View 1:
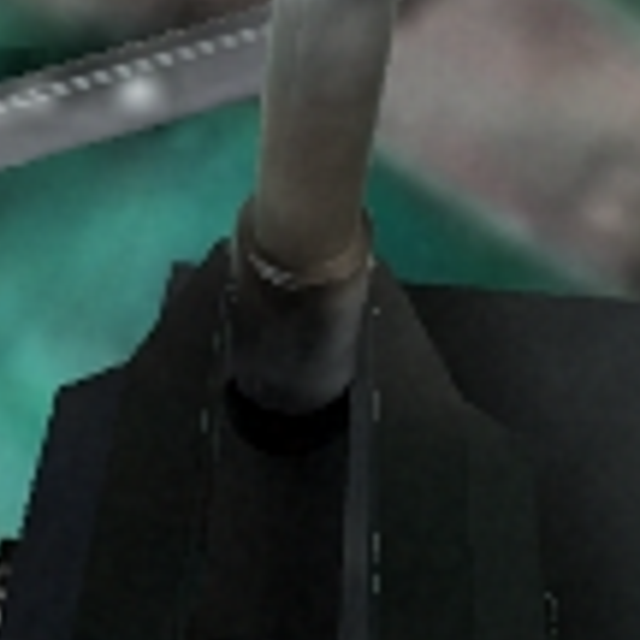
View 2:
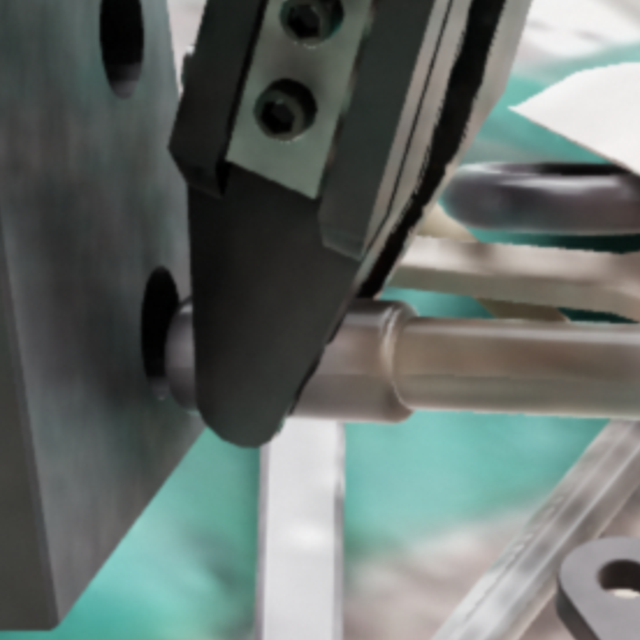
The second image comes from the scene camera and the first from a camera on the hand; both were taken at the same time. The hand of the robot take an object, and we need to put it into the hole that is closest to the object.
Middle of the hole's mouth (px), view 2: (161, 332)
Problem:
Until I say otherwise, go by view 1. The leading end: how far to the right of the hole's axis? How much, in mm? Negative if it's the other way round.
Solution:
0.5
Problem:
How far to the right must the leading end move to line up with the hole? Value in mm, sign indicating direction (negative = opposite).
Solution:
-0.5
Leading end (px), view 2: (187, 353)
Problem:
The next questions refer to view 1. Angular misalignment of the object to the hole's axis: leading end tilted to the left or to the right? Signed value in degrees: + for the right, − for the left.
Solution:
-7.4
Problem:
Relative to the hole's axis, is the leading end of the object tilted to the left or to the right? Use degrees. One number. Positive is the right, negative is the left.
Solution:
-7.4
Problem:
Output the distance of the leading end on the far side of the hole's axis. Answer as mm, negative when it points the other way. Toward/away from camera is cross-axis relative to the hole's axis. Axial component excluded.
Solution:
2.2
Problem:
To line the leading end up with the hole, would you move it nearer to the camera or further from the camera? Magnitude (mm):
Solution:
2.2 mm nearer
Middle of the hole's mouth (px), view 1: (292, 395)
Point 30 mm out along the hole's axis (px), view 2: (462, 327)
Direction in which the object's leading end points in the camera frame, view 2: [-0.92, -0.04, 0.39]
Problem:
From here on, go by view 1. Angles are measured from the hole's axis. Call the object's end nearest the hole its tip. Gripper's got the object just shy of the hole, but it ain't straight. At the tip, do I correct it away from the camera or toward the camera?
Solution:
Toward
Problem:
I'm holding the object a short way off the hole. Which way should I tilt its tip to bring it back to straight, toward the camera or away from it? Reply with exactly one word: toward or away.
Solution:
toward
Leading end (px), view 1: (291, 362)
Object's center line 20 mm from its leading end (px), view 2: (377, 361)
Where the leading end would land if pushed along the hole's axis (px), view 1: (293, 374)
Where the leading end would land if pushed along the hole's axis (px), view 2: (165, 353)
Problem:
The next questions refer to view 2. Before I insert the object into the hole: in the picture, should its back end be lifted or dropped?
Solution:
Lifted
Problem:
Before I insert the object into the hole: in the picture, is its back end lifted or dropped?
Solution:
Dropped
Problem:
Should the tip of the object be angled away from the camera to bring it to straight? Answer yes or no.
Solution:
no
